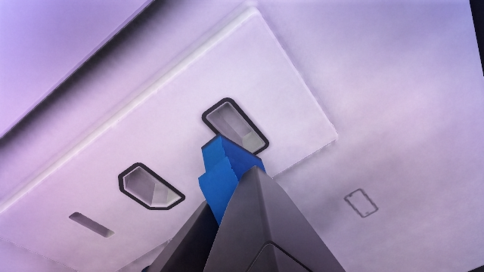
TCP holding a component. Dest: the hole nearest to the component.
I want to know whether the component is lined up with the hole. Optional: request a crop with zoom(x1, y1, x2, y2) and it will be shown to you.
zoom(150, 80, 280, 210)
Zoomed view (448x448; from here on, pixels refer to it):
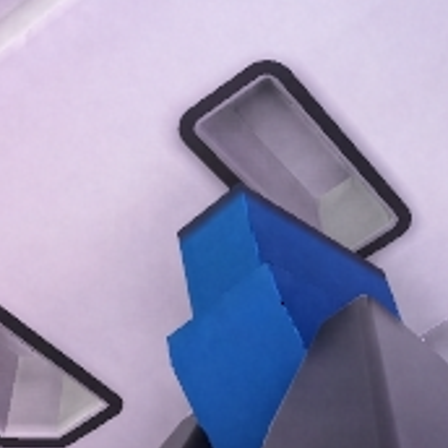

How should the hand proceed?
Swing the component's rear end 5° to the left and 13° toward the viewer, pivoting on its leading end. Twist it 7° clockwise, as seen from its rear end. Shift the component 2 mm to the right. Then guide it straight in.
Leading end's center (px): [286, 253]
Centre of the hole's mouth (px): [300, 176]
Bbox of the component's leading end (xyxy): [176, 181, 384, 312]
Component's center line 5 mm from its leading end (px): [300, 301]
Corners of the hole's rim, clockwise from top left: [196, 127], [268, 76], [395, 221], [329, 264]
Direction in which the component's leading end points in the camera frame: [-0.23, -0.71, 0.66]
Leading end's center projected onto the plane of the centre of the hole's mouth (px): [275, 184]
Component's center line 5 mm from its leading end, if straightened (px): [292, 293]
